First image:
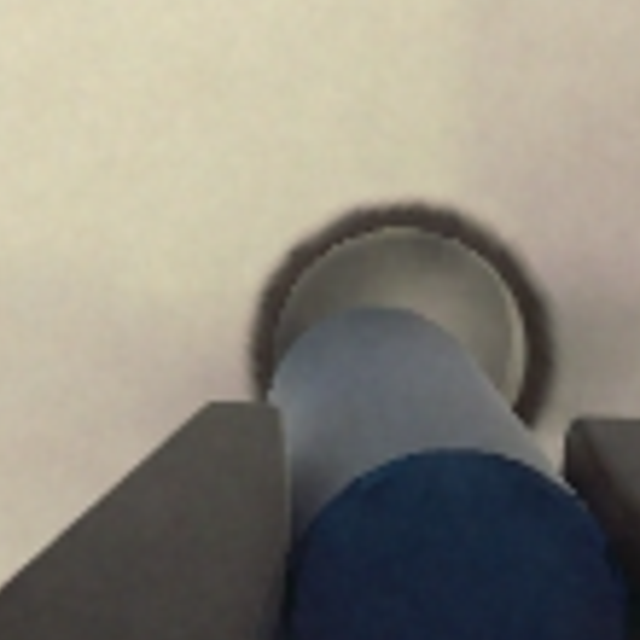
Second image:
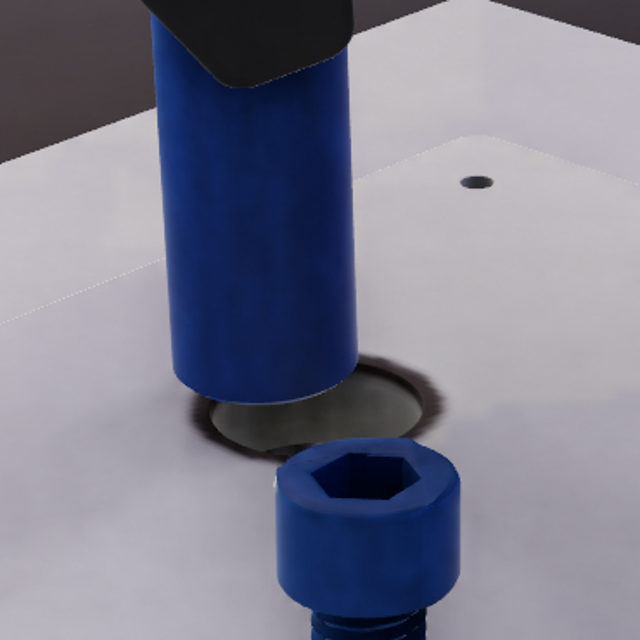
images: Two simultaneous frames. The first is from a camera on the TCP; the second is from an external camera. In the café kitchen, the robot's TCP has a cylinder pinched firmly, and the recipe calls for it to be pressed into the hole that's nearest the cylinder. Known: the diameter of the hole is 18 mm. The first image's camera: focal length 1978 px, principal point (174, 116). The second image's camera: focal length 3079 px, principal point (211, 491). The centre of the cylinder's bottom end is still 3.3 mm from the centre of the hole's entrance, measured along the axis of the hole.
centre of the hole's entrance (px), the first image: (400, 355)
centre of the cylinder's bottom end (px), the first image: (378, 418)
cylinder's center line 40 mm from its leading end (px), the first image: (439, 571)
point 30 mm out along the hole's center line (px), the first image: (449, 436)
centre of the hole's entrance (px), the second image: (316, 406)
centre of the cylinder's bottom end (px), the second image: (265, 367)
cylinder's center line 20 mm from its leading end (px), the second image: (255, 147)
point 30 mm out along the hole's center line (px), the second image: (305, 74)
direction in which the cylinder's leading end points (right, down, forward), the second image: [0.05, 0.88, 0.47]
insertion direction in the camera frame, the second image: [0.05, 0.88, 0.47]
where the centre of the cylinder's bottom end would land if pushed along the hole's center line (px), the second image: (267, 401)
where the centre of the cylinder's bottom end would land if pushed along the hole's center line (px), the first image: (375, 410)

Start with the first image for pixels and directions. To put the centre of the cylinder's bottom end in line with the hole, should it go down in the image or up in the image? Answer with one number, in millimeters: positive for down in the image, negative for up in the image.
-3.9

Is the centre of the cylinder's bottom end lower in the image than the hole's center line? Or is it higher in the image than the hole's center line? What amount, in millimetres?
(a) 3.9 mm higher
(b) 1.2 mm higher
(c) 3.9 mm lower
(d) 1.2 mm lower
c

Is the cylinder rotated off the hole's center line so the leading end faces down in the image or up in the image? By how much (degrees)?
0°

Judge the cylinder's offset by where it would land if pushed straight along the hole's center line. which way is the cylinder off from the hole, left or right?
left

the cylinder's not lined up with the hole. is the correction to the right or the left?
to the right

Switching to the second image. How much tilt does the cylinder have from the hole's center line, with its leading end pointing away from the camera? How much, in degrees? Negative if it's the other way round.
0

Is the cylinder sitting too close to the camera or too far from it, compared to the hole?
Too far

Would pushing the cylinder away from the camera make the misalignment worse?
Yes
